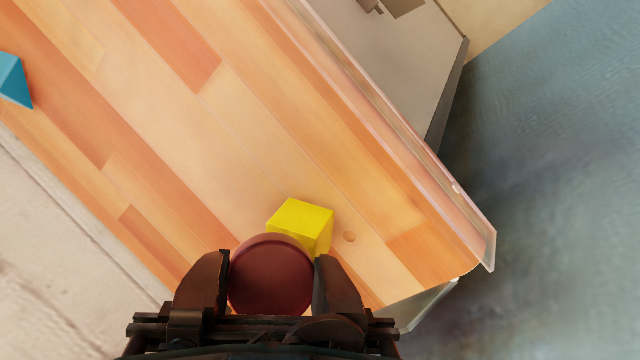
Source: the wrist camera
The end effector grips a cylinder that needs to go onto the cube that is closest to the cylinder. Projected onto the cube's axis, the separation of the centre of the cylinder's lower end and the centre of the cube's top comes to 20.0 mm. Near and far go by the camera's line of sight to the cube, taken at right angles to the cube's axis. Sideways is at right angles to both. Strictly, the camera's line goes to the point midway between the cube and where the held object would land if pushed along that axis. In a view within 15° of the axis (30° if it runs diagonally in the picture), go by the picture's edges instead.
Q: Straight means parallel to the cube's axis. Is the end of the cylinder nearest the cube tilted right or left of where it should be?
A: left
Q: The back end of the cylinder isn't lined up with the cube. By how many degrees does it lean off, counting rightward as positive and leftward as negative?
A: +12°
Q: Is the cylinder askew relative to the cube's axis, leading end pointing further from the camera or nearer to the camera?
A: Further
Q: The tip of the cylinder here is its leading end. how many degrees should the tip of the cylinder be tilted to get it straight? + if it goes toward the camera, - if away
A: +33°
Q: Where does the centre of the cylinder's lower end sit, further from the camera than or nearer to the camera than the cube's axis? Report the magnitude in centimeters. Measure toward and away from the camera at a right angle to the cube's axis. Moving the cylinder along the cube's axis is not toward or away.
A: 0.2 cm nearer
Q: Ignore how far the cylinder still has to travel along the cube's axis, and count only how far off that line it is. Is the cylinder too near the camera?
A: Yes
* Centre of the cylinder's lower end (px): (271, 272)
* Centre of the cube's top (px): (289, 251)
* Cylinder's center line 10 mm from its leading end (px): (271, 279)
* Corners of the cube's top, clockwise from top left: (265, 222), (316, 239), (311, 280), (264, 262)
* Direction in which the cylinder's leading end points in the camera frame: [-0.12, -0.13, 0.98]
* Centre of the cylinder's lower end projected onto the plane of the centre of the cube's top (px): (289, 248)
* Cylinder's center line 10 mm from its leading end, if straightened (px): (261, 285)
